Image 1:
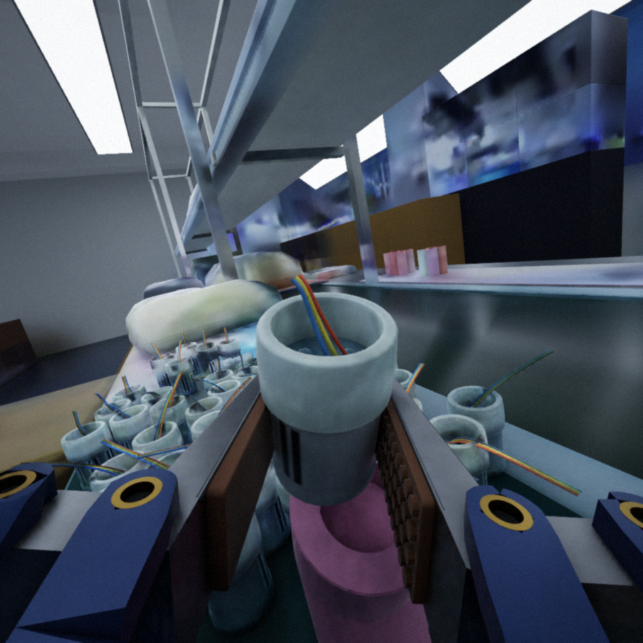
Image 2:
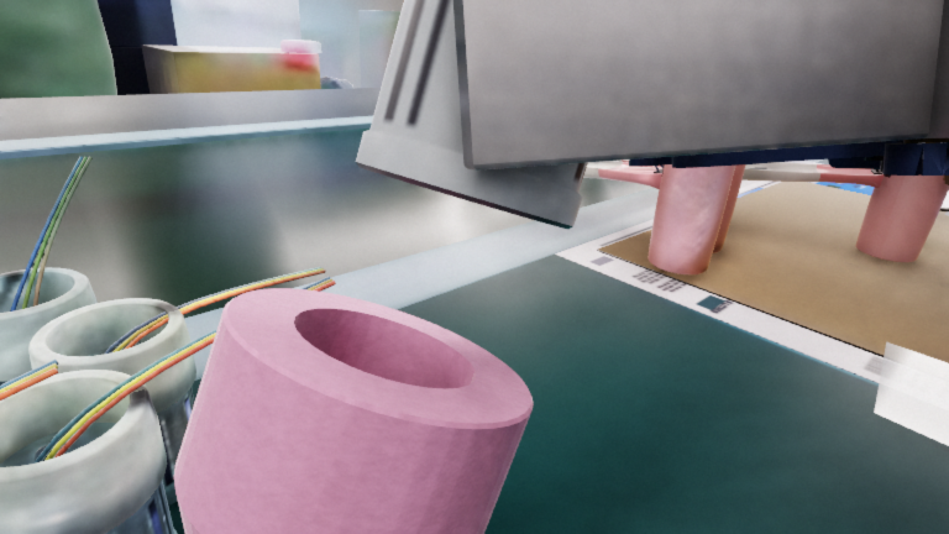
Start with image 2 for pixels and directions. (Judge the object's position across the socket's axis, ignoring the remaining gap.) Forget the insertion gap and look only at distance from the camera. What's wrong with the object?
Too close to the camera.

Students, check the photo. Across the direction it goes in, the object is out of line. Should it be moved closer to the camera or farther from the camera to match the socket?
Farther

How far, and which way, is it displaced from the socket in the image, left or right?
3.9 mm right

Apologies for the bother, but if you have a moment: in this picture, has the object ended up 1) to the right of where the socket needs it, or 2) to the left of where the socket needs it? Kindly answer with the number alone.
1

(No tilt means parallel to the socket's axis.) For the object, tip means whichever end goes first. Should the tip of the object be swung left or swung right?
It should be swung left.

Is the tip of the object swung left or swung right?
It's swung right.

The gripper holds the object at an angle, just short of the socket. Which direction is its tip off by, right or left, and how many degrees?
Right, 3 degrees
